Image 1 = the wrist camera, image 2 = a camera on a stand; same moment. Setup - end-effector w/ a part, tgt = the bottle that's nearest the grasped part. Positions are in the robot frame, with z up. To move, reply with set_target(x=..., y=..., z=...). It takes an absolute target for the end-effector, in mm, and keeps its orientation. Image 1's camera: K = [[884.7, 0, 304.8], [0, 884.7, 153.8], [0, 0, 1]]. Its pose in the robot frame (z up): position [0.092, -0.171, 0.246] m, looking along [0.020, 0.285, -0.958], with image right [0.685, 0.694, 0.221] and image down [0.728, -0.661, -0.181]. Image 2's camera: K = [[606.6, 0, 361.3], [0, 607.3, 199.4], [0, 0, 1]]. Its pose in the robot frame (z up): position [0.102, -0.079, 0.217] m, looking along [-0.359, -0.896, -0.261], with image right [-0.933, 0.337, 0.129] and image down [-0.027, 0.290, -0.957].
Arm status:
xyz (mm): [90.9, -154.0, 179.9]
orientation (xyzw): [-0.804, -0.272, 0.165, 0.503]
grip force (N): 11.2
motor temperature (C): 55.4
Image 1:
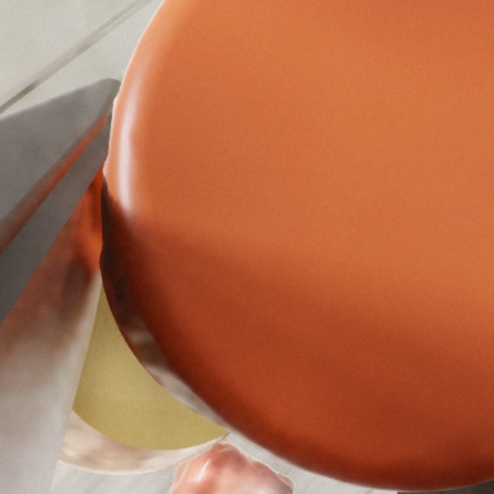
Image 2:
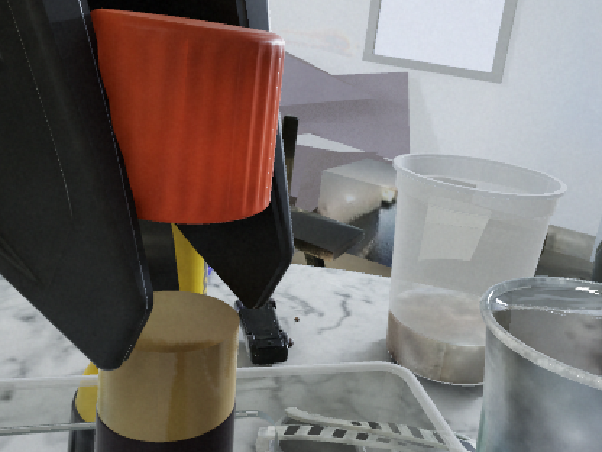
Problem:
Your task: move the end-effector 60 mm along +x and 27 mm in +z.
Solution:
set_target(x=150.9, y=-154.0, z=206.9)

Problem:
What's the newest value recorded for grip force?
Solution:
11.2 N
